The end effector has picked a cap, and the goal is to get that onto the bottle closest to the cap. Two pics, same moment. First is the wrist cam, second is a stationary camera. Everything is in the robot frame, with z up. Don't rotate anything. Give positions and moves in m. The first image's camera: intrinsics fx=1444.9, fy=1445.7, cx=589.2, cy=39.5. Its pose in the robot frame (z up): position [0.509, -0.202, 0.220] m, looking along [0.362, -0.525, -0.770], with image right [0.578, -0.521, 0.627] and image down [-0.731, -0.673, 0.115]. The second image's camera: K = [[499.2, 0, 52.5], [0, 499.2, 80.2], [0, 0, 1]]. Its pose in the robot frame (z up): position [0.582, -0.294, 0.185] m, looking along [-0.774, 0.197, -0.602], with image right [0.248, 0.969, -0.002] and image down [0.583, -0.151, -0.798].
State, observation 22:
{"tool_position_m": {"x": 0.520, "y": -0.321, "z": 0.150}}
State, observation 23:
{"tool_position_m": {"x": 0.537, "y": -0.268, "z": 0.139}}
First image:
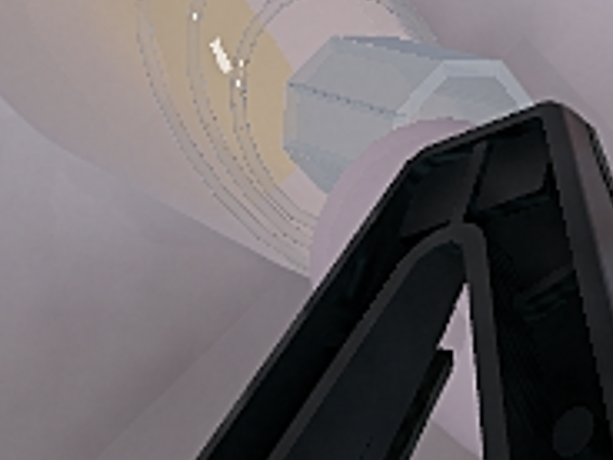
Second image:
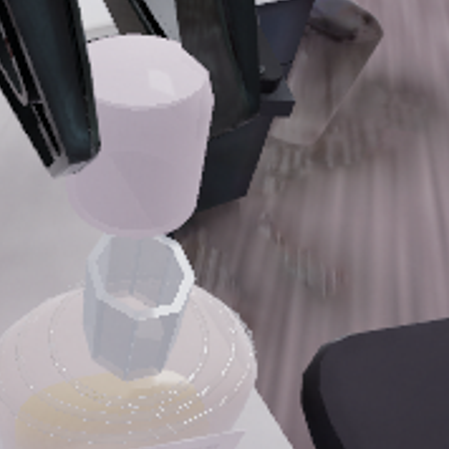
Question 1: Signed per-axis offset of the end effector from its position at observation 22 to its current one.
{"x": 0.017, "y": 0.053, "z": -0.011}

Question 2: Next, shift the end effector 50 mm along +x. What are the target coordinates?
{"x": 0.587, "y": -0.268, "z": 0.139}

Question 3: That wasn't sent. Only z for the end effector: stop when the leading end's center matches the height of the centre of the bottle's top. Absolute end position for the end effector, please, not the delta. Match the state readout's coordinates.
{"x": 0.537, "y": -0.268, "z": 0.132}
